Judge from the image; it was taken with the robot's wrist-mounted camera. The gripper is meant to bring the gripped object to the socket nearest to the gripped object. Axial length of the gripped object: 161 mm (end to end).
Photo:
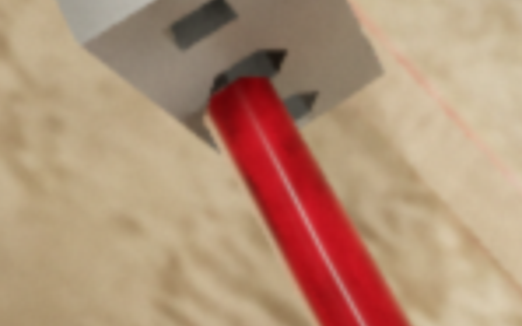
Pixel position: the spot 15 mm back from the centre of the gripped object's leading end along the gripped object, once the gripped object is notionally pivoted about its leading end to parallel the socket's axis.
[287, 193]
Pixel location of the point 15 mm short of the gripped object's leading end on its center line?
[288, 193]
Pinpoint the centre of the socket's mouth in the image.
[248, 75]
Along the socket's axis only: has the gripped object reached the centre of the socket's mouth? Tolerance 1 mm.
Yes
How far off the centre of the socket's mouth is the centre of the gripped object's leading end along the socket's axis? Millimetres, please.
0.4 mm
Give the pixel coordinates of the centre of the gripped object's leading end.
[232, 92]
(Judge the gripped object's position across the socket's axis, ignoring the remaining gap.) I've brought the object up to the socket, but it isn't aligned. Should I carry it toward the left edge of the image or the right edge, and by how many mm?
The right edge, 2.7 mm
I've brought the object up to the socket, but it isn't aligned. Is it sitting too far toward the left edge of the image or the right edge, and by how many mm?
The left edge, 2.7 mm
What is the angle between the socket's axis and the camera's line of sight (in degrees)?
68
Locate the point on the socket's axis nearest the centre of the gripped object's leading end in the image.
[249, 77]
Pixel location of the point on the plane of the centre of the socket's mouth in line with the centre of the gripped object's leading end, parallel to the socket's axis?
[231, 89]
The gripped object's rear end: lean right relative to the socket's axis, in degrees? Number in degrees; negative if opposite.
0
